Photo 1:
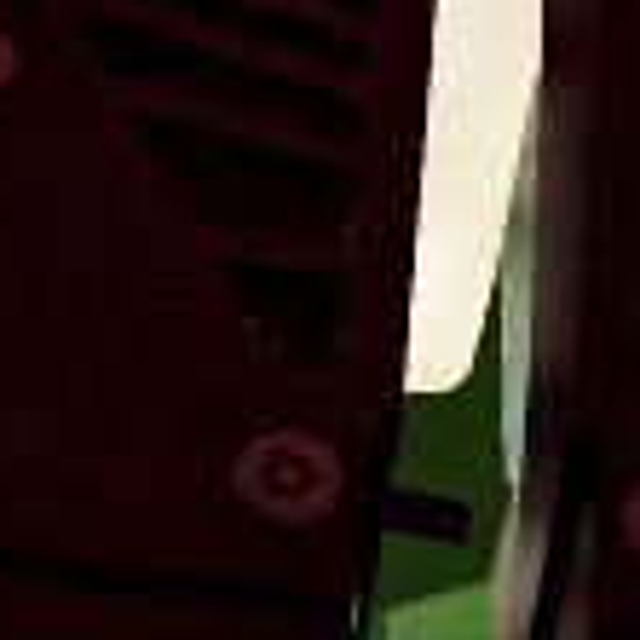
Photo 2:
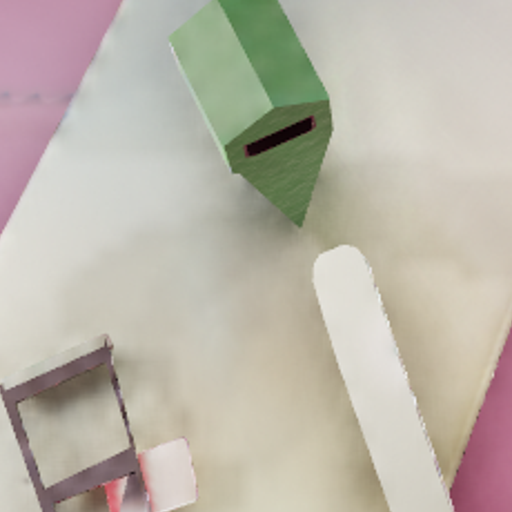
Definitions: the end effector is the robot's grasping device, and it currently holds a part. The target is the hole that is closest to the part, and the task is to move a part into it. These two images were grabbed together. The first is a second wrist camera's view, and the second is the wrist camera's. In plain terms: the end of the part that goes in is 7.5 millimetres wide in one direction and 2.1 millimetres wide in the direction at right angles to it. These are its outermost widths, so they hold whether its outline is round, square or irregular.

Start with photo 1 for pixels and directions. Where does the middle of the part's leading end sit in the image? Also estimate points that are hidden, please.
(415, 381)
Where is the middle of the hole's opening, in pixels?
(411, 513)
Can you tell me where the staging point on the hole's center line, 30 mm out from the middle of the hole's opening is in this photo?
(397, 306)
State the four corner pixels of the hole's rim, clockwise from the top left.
(362, 481), (473, 503), (462, 545), (350, 522)
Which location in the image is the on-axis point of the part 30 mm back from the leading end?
(462, 124)
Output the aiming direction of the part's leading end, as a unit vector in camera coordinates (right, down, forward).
[-0.12, 0.73, 0.68]
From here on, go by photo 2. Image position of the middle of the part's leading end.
(333, 250)
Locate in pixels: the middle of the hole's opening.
(280, 137)
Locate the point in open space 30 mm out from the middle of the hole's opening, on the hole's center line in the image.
(385, 340)
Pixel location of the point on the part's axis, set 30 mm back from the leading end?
(415, 477)
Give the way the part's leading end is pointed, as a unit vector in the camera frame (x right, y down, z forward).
[-0.34, -0.92, 0.18]
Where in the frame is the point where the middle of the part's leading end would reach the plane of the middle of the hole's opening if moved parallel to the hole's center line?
(280, 146)
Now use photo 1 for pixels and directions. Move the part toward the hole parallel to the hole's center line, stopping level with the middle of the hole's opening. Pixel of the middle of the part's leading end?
(422, 486)
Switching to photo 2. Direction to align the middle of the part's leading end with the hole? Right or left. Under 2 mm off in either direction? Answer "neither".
neither
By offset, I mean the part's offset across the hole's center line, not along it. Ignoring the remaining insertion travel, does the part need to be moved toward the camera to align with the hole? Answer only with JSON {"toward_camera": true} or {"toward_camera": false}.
{"toward_camera": true}
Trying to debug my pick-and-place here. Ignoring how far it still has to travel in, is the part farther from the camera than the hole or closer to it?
Farther
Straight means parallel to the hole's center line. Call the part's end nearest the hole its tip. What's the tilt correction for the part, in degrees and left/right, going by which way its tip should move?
7° left
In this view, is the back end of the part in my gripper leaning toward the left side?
Yes
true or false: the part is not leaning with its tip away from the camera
true
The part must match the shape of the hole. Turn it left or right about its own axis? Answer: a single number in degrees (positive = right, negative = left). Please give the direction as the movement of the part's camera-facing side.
15
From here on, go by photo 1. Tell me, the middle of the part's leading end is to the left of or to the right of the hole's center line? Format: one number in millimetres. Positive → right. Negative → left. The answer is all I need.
1
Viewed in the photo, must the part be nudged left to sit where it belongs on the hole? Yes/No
Yes
